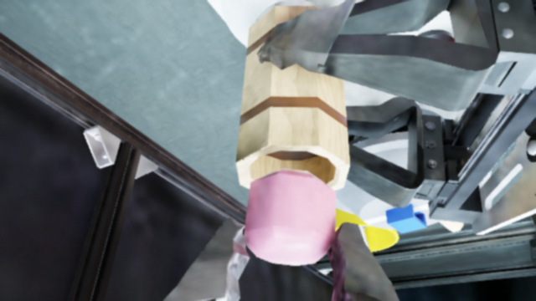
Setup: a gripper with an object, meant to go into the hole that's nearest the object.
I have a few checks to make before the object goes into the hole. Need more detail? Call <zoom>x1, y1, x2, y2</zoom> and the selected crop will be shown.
<zoom>220, 51, 470, 301</zoom>
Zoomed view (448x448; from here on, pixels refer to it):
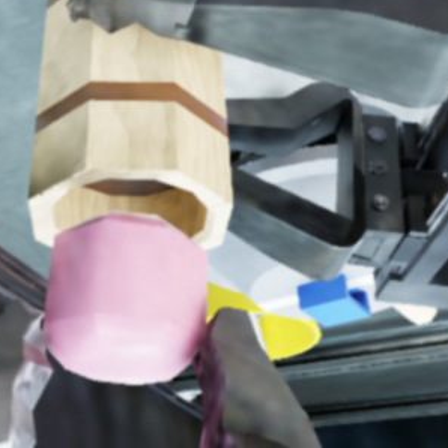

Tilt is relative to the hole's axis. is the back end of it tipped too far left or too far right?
left

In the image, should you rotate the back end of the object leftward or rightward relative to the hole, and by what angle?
Rightward, 3°

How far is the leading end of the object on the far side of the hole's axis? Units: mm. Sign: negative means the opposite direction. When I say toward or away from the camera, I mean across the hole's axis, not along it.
-18.4

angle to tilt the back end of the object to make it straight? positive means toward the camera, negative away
+2°

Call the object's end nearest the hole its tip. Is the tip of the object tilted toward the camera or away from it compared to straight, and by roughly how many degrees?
Toward the camera, 2°

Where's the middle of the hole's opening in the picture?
(128, 223)

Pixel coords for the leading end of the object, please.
(129, 235)

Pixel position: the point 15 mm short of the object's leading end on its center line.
(123, 312)

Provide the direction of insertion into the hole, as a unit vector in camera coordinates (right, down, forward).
[0.04, -0.84, 0.54]

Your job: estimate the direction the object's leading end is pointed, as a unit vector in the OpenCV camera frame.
[0.10, -0.86, 0.50]

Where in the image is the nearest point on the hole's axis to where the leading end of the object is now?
(127, 277)

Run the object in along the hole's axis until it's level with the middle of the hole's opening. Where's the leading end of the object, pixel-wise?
(130, 177)

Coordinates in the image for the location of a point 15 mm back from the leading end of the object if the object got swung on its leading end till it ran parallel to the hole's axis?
(129, 311)

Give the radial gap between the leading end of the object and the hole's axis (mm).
18.4
